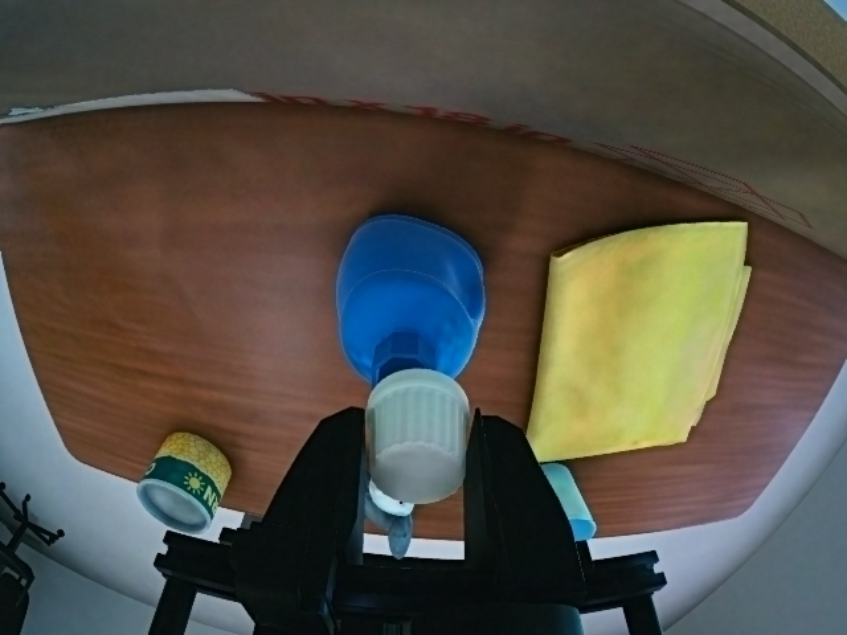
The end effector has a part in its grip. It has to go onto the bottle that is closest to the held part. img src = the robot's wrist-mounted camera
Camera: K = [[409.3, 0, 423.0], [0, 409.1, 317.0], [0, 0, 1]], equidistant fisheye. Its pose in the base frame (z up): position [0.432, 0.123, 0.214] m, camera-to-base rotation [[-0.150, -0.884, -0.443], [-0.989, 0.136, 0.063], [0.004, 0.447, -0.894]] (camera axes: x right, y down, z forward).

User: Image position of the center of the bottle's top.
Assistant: [403, 381]

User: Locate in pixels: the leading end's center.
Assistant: [418, 408]

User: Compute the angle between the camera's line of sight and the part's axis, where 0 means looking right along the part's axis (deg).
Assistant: 39

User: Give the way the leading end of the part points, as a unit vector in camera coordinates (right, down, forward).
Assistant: [0.00, -0.45, 0.89]

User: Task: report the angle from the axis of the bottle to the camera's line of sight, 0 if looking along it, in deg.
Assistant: 36

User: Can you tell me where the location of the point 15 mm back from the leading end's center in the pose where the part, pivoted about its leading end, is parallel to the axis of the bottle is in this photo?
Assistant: [417, 449]

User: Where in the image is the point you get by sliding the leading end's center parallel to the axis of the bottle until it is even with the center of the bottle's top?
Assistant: [418, 368]

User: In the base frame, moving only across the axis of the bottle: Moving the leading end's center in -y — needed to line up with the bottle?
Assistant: no

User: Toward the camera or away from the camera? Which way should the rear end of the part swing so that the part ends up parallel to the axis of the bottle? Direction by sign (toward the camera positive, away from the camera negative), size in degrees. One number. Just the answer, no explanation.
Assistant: 0

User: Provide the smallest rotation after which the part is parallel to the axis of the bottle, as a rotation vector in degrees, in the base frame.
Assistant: [0, 0, 0]

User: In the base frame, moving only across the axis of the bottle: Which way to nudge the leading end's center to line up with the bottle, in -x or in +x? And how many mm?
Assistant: 4 mm -x

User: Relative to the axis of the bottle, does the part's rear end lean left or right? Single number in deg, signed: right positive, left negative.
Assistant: 0

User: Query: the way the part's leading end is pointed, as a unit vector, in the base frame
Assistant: [0.00, 0.00, -1.00]

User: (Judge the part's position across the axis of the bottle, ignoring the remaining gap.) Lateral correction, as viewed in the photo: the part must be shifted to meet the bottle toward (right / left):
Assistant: Left

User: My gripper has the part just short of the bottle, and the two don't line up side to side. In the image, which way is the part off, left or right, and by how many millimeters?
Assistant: Right, 4 mm

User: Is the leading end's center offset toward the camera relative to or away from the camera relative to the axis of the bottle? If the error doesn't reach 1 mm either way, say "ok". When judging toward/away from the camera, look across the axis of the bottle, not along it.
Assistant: toward

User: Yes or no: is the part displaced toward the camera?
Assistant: Yes
